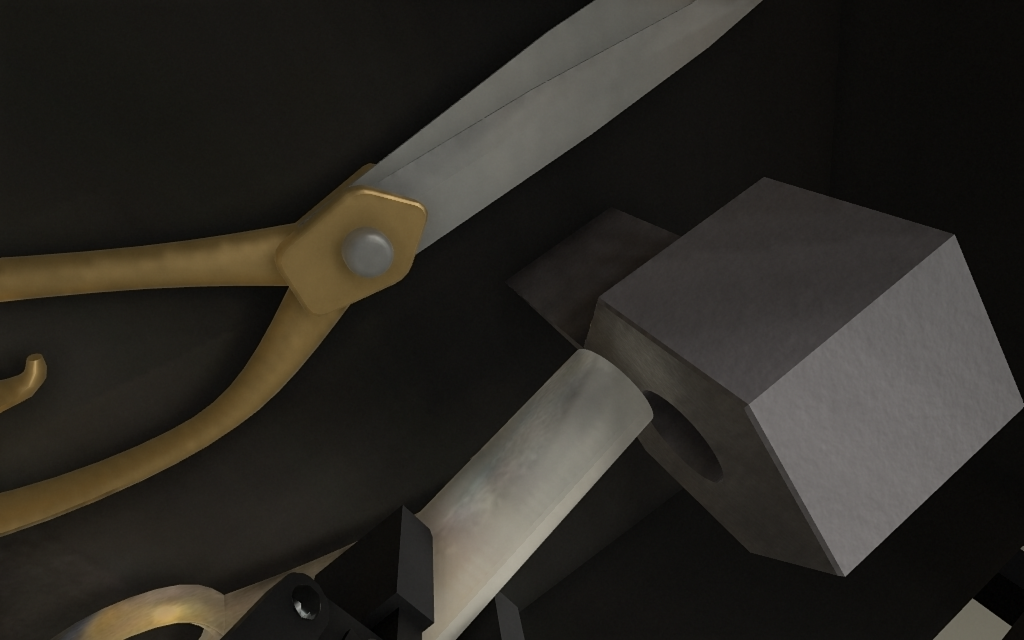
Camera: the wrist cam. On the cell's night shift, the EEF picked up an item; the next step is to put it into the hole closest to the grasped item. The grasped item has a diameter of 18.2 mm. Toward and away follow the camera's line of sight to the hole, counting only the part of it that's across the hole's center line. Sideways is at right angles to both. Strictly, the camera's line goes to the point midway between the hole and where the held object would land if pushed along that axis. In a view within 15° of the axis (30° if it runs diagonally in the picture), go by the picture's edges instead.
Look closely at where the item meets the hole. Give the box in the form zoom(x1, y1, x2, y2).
zoom(310, 140, 810, 640)
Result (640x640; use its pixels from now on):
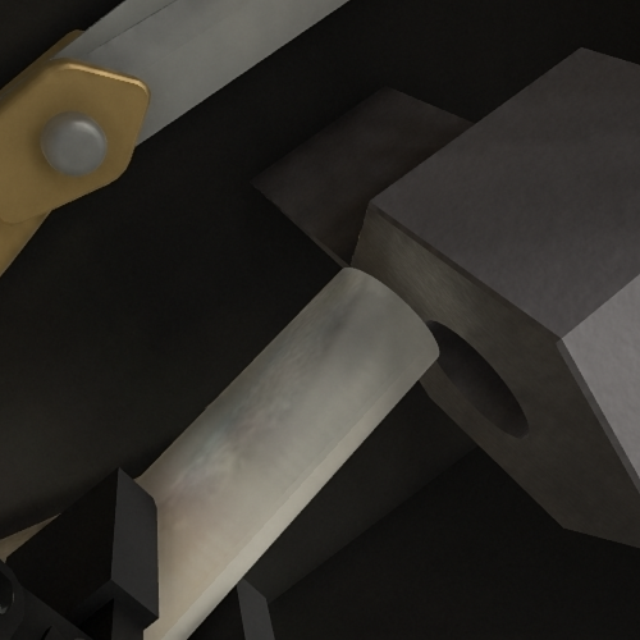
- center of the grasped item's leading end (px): [389, 311]
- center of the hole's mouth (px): [472, 378]
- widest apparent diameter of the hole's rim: 154 px
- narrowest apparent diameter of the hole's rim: 41 px
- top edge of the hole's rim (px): [424, 321]
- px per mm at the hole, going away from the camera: 2.0
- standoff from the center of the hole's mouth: 5 mm
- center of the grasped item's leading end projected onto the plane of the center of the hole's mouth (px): [415, 291]
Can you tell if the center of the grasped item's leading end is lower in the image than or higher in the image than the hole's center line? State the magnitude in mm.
15 mm higher
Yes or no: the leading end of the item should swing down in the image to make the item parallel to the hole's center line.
yes
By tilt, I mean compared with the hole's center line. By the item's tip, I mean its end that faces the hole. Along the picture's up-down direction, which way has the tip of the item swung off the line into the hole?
Upward
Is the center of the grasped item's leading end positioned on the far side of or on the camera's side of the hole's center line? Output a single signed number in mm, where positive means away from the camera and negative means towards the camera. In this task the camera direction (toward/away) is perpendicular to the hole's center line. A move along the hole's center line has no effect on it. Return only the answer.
-7
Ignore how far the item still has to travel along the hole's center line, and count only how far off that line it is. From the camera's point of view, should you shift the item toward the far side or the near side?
The far side
